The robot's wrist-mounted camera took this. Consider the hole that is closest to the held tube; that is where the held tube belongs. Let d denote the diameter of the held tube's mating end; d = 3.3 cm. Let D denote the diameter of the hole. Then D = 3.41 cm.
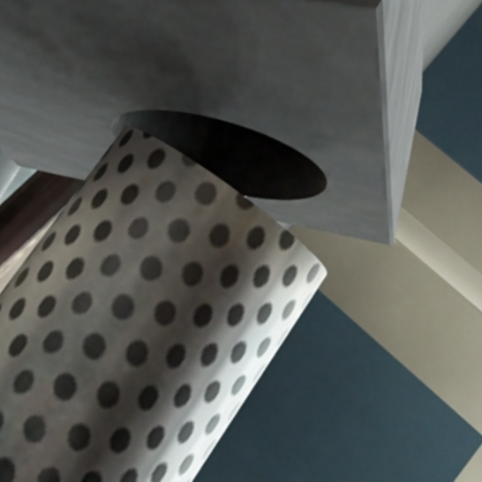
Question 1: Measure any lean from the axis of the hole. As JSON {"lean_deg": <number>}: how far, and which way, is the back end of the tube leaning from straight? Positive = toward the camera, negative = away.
{"lean_deg": -8}

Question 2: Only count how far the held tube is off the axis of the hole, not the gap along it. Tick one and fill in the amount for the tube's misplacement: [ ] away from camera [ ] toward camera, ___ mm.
Toward camera, 15.1 mm

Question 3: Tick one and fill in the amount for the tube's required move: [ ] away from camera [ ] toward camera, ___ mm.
Away from camera, 15.1 mm

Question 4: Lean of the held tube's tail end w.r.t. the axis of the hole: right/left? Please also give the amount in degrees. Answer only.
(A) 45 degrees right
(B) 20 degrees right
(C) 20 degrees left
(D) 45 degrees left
C

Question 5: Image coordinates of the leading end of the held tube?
[222, 200]

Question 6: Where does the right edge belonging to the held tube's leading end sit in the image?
[325, 274]

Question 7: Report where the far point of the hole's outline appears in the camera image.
[210, 188]

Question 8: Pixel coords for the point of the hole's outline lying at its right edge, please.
[325, 188]

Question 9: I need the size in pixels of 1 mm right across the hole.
6.5

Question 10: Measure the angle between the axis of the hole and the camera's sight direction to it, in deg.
72 degrees

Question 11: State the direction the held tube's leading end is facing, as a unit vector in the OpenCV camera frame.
[0.58, -0.77, 0.25]

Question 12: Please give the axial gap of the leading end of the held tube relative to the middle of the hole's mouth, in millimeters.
10.3 mm

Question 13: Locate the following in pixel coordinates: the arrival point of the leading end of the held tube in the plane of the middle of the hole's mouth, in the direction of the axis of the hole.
[241, 130]

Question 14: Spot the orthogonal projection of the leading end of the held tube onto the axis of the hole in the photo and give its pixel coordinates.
[199, 222]

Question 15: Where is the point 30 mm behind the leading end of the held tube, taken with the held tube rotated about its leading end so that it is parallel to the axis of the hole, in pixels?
[159, 436]
